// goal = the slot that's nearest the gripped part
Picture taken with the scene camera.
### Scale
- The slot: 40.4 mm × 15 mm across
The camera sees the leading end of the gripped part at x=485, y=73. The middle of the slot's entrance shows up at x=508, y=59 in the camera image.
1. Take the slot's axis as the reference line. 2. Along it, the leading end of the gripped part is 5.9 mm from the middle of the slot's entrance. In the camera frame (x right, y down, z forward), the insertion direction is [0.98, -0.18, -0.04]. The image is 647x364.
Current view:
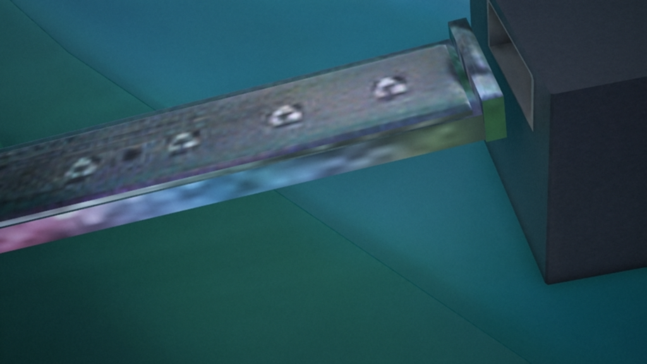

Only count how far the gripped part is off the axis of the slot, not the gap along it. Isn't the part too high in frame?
No
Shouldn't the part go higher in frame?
Yes
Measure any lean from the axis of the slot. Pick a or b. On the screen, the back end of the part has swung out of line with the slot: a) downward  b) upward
a
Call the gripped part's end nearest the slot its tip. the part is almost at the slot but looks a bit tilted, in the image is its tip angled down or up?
its tip is angled up.
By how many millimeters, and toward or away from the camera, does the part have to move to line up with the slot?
3.7 mm toward the camera.
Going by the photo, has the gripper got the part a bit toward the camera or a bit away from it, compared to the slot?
A bit away from the camera, 3.7 mm.
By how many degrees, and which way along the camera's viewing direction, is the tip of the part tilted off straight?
2° toward the camera
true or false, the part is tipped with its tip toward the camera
true
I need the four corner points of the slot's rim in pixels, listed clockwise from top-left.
x=488, y=0, x=531, y=75, x=530, y=125, x=489, y=46
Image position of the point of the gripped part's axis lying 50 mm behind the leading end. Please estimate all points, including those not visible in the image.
x=308, y=115
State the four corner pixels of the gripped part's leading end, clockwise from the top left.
x=465, y=15, x=503, y=93, x=506, y=137, x=470, y=56
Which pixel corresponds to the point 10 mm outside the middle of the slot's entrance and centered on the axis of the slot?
x=471, y=67
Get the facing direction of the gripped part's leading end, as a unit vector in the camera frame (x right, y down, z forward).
[0.97, -0.23, -0.08]
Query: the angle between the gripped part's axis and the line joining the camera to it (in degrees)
81°
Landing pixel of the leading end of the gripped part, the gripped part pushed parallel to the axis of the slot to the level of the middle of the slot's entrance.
x=506, y=69
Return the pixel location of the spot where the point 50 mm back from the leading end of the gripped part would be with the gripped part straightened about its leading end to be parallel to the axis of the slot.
x=306, y=107
